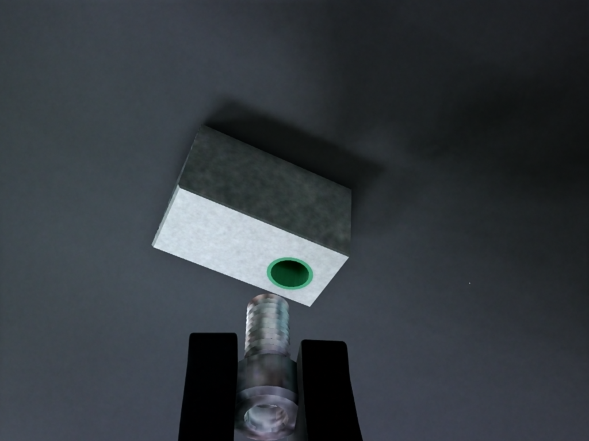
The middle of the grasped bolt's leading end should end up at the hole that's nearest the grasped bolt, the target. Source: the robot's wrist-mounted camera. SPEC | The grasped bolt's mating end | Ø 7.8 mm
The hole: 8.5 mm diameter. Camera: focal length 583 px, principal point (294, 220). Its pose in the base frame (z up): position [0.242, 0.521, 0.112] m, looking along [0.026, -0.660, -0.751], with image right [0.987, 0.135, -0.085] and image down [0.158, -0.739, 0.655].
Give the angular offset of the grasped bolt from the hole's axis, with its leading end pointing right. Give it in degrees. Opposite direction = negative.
-6
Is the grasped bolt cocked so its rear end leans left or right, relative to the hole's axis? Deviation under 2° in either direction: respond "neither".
right
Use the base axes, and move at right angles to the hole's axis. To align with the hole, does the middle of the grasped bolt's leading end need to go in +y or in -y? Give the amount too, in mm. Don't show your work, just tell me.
-y, 8.6 mm
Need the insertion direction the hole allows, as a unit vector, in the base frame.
[0.00, 0.00, -1.00]
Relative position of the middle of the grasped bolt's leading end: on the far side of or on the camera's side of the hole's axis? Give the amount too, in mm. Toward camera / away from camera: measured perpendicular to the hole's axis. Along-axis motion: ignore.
camera's side, 8.7 mm
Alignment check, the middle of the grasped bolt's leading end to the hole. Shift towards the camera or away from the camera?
away
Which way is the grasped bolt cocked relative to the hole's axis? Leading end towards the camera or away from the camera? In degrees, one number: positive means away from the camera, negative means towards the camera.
7
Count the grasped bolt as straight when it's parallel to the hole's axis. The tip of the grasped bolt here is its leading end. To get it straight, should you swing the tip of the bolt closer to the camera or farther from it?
closer
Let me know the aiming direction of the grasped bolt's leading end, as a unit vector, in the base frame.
[-0.09, -0.13, -0.99]
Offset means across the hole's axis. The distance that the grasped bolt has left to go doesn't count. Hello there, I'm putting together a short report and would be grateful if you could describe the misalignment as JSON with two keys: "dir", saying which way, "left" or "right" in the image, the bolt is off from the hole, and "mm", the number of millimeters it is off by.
{"dir": "left", "mm": 3.3}
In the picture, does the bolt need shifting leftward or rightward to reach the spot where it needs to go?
It needs shifting rightward.
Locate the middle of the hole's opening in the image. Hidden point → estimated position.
(289, 273)
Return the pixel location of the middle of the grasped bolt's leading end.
(268, 309)
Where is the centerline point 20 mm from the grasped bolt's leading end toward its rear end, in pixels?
(266, 396)
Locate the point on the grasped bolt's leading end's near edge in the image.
(270, 293)
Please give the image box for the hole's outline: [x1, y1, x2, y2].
[270, 260, 309, 287]
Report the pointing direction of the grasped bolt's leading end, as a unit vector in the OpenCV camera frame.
[-0.03, -0.57, 0.82]
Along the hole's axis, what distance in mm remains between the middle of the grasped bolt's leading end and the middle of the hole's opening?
18.1 mm
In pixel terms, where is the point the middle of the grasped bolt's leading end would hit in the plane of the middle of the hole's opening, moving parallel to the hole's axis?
(278, 243)
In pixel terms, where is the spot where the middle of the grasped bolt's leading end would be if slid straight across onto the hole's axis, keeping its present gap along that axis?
(281, 340)
